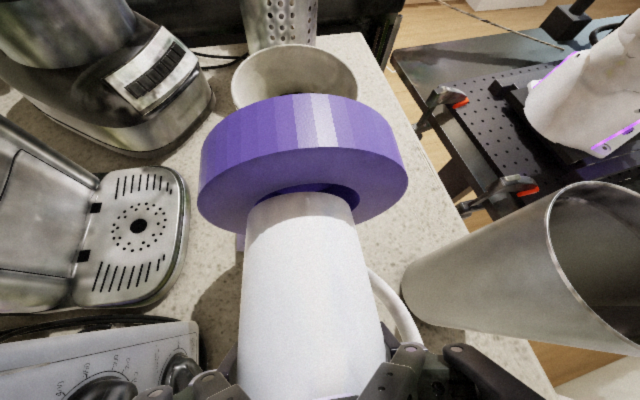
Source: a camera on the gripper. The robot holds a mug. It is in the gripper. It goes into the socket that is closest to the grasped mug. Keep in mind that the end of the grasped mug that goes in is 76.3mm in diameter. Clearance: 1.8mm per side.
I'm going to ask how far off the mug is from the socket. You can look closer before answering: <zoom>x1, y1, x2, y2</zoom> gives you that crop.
<zoom>190, 90, 500, 400</zoom>
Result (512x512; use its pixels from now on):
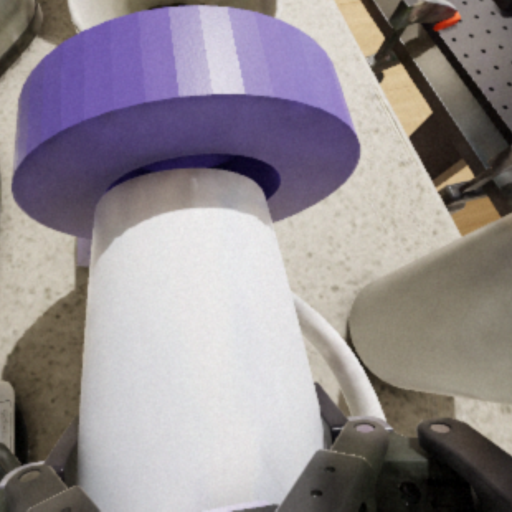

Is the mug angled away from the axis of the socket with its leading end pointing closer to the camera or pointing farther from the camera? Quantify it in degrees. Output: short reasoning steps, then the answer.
If it were straight, the mug would be seen about 68° from end-on
It's seen about 68° from end-on
Its rear end leans 68 - 68 = 0°
=> 0°

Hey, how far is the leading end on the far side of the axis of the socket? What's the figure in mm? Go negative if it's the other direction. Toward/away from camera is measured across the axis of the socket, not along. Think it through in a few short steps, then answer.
Leading end at (181, 201), socket at (194, 196)
Gap along the axis ≈ 4.5 mm
Pushed straight in, it lands at (180, 192)
Its miss has a component of 6.0 px closer to the camera
Scale that way ≈ 0.86 px/mm
Offset = 6.0 / 0.86 = 7.0 mm
=> -7.0

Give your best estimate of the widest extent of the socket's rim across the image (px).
178 px

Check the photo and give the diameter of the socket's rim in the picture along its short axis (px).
69 px

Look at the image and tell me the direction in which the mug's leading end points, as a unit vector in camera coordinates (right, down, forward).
[-0.12, -0.91, 0.41]

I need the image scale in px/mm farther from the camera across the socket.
0.8

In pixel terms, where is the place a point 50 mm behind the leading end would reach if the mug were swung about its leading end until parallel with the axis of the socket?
(194, 321)
